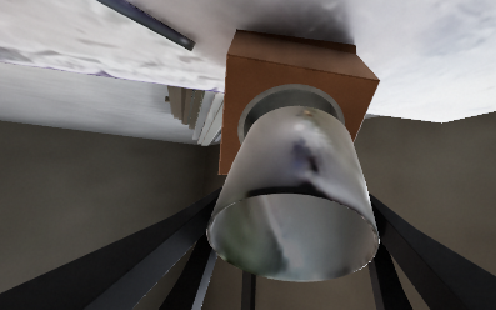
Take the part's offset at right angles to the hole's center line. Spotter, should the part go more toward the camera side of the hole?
No
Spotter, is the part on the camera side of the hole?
Yes
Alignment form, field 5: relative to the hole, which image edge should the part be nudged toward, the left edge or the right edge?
Left edge
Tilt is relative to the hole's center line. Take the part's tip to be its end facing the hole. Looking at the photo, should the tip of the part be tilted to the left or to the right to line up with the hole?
To the left.
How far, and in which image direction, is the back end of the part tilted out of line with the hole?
9.3° to the left
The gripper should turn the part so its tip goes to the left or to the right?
So the tip goes to the left.
